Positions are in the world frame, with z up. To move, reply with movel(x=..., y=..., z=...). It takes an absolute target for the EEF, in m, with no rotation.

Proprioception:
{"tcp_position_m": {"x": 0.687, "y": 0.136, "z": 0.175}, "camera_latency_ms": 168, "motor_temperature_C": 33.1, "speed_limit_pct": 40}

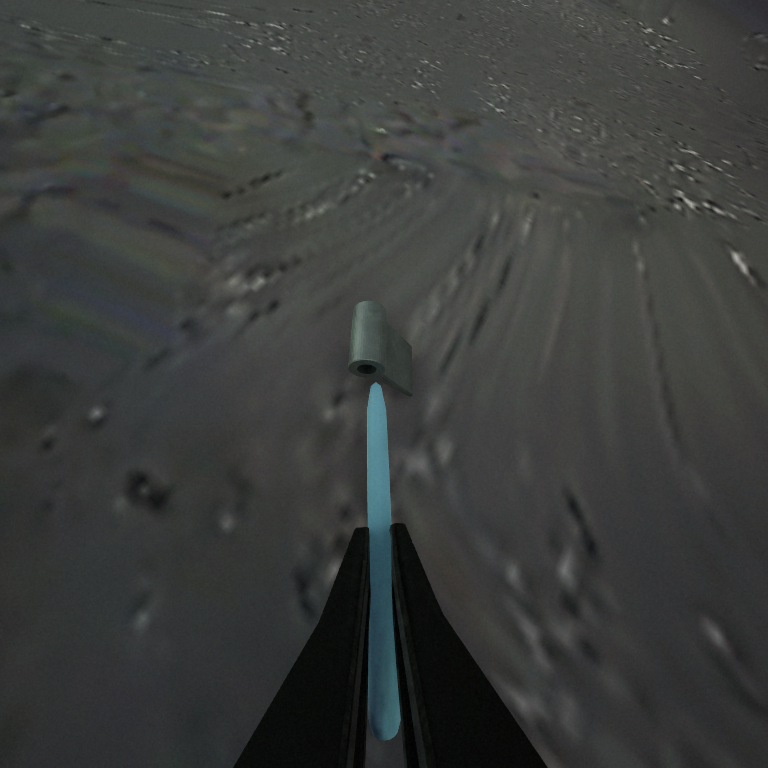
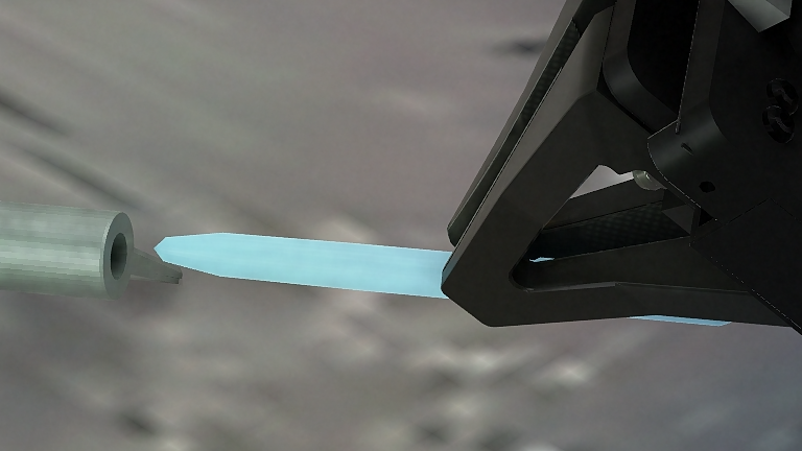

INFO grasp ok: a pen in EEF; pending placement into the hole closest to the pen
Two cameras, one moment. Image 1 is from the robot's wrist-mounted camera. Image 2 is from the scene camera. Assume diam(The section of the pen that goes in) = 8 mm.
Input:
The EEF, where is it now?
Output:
{"x": 0.687, "y": 0.136, "z": 0.175}

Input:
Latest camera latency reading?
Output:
168 ms

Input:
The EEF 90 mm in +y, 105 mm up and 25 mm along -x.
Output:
movel(x=0.662, y=0.226, z=0.280)
